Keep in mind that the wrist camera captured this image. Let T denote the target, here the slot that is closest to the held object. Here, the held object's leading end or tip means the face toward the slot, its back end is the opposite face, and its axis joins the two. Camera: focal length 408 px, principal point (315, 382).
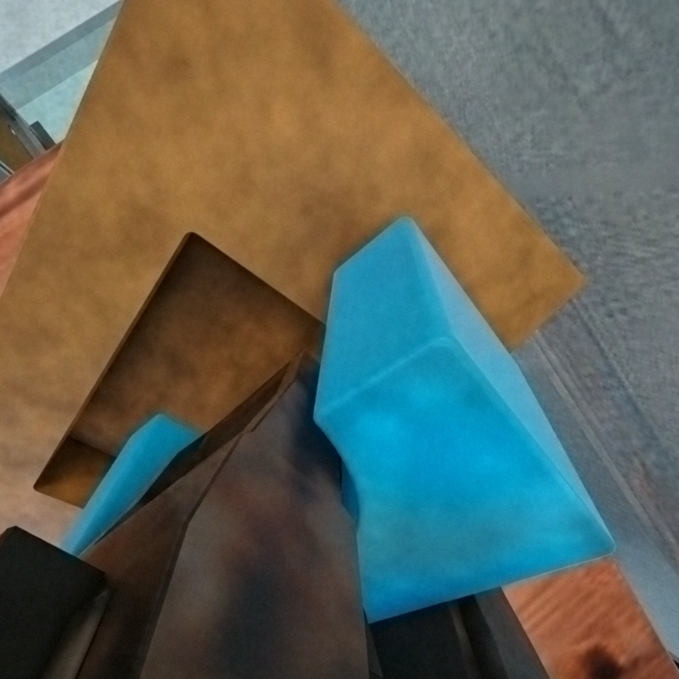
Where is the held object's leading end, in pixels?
(301, 407)
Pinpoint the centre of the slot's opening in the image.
(178, 420)
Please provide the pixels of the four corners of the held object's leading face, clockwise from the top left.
(129, 436), (406, 210), (521, 369), (243, 515)
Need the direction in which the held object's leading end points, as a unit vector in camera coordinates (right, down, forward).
[0.09, -0.59, 0.80]
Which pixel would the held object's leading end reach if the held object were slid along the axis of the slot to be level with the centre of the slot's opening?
(299, 381)
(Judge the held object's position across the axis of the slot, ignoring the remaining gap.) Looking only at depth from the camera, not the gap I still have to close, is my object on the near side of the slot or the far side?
It's on the near side.
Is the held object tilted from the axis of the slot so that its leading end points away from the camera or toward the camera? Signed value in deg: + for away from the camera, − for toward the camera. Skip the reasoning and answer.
-7
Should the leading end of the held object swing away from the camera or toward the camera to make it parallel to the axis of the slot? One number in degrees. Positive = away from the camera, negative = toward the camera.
7
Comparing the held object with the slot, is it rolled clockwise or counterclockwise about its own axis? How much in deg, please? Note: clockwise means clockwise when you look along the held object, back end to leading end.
clockwise, 10°
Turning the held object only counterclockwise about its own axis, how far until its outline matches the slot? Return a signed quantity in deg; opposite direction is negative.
10
